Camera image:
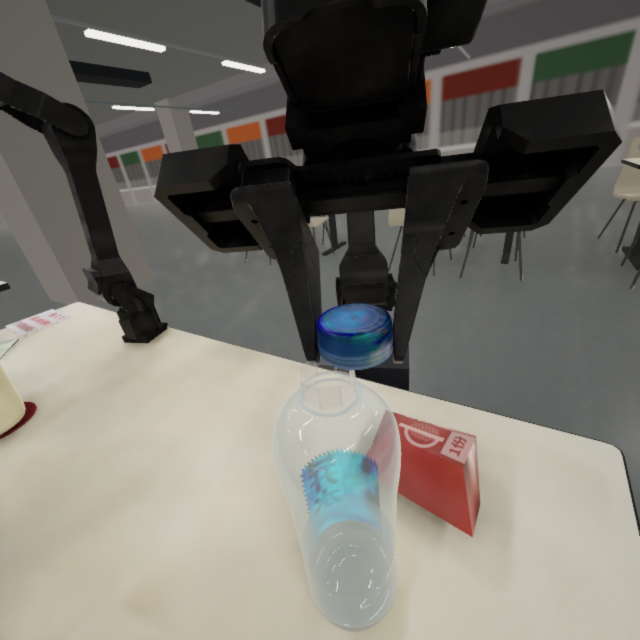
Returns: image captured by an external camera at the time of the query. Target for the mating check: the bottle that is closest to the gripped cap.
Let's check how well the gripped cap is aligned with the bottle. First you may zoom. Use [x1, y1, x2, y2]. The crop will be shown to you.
[270, 270, 450, 450]
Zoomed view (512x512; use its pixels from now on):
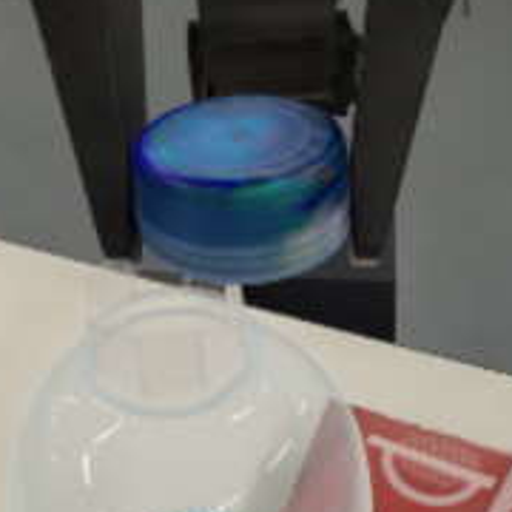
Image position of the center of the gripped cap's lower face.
(243, 223)
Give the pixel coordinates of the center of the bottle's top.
(159, 286)
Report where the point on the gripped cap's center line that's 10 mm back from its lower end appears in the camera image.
(239, 167)
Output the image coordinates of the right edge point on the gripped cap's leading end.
(347, 213)
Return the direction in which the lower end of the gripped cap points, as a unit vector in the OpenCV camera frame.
[0.12, 0.89, 0.45]
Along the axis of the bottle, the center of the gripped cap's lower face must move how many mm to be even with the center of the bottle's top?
12.3 mm
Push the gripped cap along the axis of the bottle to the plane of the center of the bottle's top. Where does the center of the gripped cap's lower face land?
(247, 287)
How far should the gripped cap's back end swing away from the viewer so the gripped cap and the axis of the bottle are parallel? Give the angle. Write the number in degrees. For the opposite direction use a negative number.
0
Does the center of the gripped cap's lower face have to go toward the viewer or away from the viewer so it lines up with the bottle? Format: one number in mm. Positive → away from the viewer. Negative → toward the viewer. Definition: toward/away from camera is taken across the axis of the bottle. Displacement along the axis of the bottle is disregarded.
2.4
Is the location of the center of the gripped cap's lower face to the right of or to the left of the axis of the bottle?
Right
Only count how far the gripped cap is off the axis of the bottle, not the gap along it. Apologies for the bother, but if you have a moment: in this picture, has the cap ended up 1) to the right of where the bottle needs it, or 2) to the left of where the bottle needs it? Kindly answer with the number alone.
1
